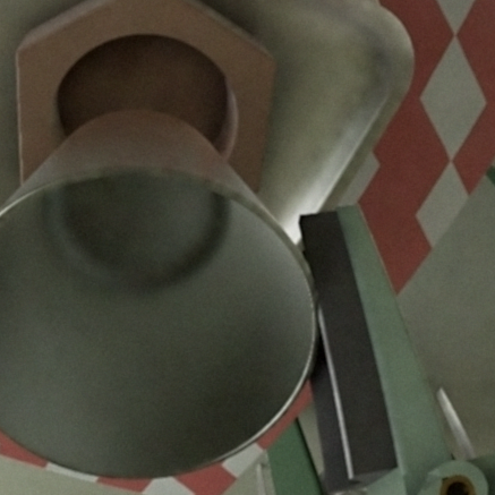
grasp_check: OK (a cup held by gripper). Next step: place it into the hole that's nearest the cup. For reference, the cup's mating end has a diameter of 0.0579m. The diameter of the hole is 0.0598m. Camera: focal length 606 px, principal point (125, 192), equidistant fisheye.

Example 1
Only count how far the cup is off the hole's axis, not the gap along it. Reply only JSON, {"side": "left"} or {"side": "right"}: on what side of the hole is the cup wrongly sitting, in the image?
{"side": "left"}

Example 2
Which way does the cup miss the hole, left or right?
left

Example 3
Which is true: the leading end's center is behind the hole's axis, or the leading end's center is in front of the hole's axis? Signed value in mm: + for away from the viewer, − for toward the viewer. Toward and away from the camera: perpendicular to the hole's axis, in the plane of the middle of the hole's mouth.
13.0

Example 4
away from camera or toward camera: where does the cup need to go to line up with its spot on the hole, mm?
toward camera, 13.0 mm

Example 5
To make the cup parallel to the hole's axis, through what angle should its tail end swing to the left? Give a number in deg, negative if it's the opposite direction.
-1

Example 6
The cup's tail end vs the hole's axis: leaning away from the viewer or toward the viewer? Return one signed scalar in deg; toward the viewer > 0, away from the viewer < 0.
9

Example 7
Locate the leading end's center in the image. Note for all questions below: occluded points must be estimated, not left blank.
(136, 201)

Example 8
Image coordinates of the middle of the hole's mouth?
(144, 125)

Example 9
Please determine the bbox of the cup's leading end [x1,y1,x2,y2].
[43, 108, 229, 284]

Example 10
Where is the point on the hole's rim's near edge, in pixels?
(139, 33)

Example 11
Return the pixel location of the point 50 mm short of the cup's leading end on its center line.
(134, 284)

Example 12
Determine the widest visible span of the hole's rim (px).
187 px

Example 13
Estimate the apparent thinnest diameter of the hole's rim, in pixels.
173 px

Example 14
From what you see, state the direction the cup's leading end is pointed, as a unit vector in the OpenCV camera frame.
[0.03, -0.34, 0.94]

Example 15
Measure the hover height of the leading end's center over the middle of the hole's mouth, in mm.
25.4 mm

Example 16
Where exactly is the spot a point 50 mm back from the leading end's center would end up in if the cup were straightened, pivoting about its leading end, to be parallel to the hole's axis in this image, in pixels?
(139, 312)

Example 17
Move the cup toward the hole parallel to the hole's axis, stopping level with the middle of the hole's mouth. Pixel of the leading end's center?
(135, 163)
